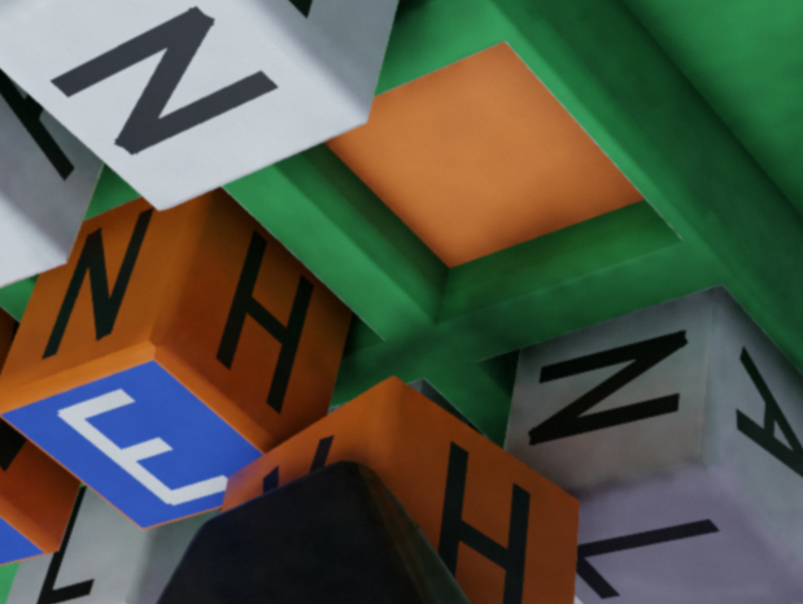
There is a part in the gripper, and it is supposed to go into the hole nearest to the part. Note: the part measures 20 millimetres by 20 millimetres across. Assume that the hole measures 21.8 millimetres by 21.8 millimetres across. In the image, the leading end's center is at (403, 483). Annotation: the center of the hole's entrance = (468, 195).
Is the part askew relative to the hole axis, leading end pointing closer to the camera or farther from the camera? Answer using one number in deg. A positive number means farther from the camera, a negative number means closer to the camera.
4
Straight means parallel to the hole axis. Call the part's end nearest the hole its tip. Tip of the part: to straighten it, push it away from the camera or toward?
Toward
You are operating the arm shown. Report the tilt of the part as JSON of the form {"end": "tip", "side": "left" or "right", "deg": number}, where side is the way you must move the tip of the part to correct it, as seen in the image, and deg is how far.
{"end": "tip", "side": "right", "deg": 3}
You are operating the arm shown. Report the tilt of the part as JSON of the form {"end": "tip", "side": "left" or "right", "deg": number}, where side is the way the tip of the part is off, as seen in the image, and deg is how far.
{"end": "tip", "side": "left", "deg": 3}
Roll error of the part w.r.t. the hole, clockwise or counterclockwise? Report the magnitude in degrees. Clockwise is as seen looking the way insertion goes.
11° counterclockwise
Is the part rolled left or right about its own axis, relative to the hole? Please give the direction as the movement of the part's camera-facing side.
left
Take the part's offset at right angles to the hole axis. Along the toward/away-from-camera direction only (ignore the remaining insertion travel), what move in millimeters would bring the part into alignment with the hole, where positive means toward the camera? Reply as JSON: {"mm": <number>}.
{"mm": 14}
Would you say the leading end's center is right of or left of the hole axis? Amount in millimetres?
0 mm
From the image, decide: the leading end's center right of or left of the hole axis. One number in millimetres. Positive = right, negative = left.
0
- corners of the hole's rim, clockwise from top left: (259, 149), (504, 45), (680, 242), (437, 323)
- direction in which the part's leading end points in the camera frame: [0.14, -0.69, 0.71]
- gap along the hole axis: 18 mm
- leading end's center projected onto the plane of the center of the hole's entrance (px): (440, 305)
